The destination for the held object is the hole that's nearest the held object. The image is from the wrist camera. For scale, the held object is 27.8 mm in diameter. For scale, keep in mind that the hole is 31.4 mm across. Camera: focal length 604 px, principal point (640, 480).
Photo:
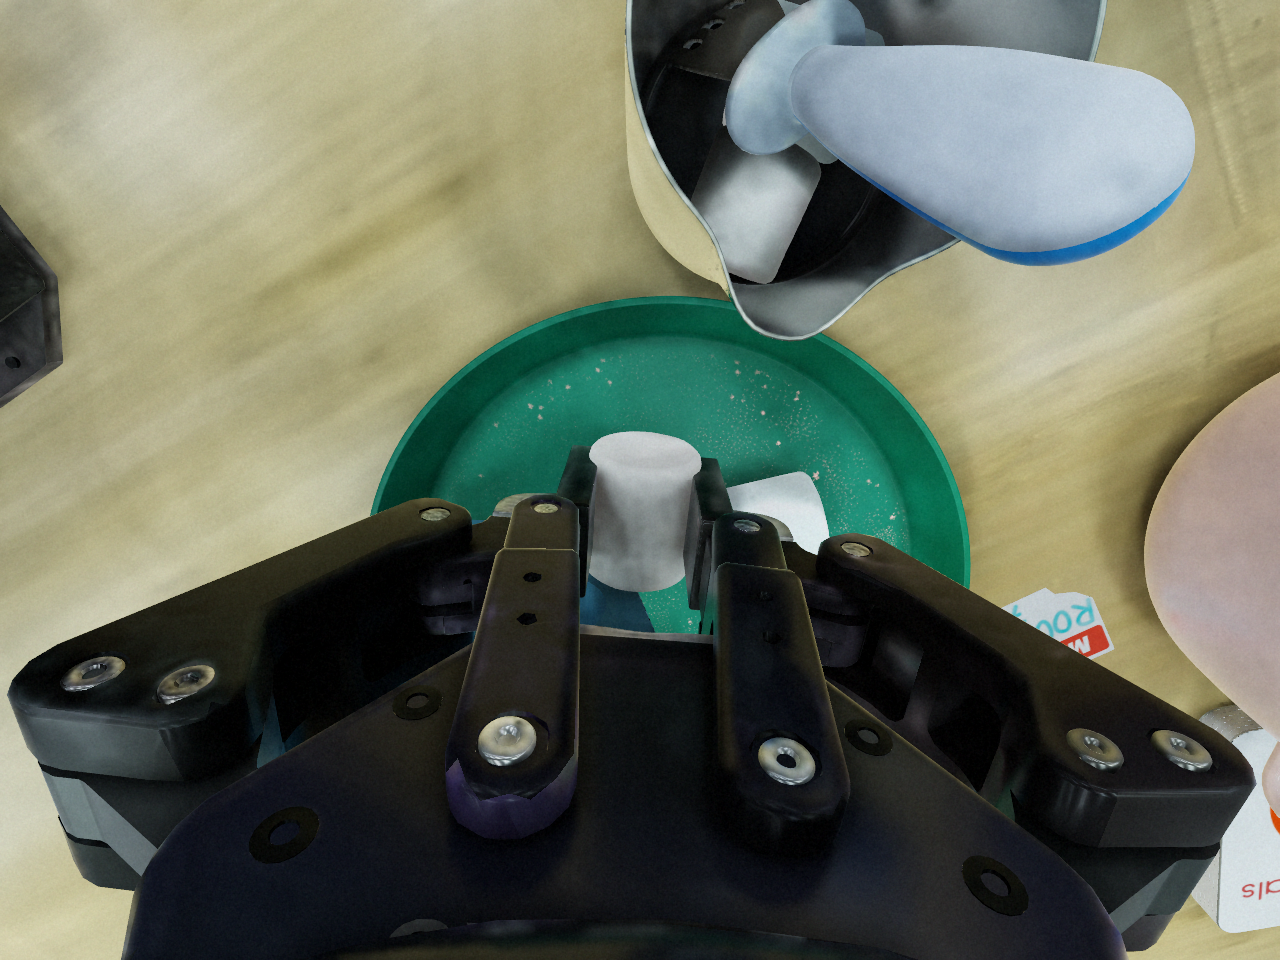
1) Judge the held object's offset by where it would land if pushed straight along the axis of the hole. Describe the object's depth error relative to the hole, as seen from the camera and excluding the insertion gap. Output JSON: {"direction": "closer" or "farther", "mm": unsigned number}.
{"direction": "farther", "mm": 15}
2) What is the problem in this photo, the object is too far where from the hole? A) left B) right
B
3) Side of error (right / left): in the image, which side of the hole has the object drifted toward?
Right
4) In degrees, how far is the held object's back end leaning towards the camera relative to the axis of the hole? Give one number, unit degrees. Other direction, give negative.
7
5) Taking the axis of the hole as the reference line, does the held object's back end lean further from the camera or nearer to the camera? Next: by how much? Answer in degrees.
7° nearer
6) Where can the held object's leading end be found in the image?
(635, 564)
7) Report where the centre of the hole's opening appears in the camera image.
(540, 601)
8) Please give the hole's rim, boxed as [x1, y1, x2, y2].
[471, 571, 606, 638]
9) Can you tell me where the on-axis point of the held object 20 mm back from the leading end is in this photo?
(641, 495)
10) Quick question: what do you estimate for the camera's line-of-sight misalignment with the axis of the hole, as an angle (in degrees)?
60
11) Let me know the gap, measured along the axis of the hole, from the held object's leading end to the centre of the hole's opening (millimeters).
4
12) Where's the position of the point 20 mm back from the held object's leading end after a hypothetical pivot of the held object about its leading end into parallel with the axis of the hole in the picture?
(642, 491)
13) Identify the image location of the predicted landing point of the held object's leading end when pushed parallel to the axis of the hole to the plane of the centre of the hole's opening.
(633, 578)
